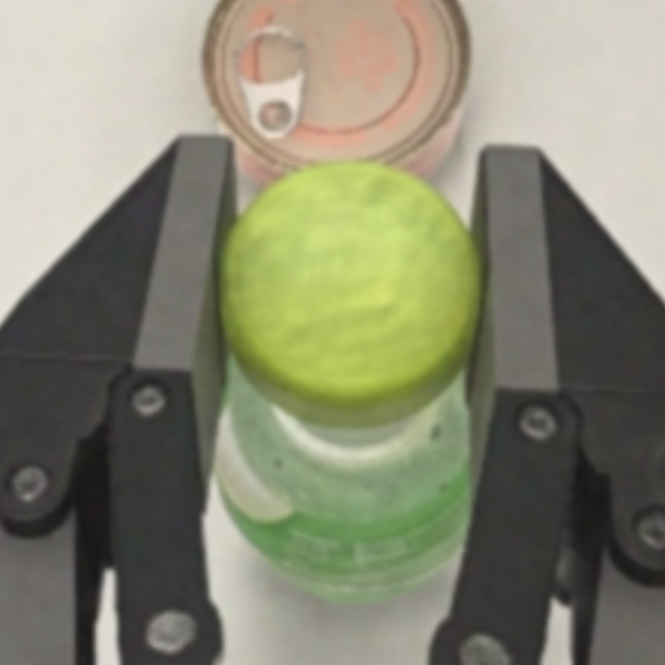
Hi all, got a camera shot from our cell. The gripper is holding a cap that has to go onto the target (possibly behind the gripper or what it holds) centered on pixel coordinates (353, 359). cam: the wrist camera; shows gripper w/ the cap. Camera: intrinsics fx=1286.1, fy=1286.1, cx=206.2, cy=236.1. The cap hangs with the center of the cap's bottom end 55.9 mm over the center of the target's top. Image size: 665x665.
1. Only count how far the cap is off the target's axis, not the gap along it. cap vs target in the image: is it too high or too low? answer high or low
low
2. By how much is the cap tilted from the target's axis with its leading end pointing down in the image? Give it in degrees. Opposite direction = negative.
4.8
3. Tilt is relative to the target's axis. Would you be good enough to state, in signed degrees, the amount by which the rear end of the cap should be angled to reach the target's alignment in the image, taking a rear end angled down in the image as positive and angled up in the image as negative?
+4.8°
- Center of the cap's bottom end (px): x=349, y=307
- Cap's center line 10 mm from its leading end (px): x=348, y=277
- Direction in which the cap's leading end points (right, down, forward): [0.11, 0.39, 0.91]
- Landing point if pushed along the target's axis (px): x=355, y=396
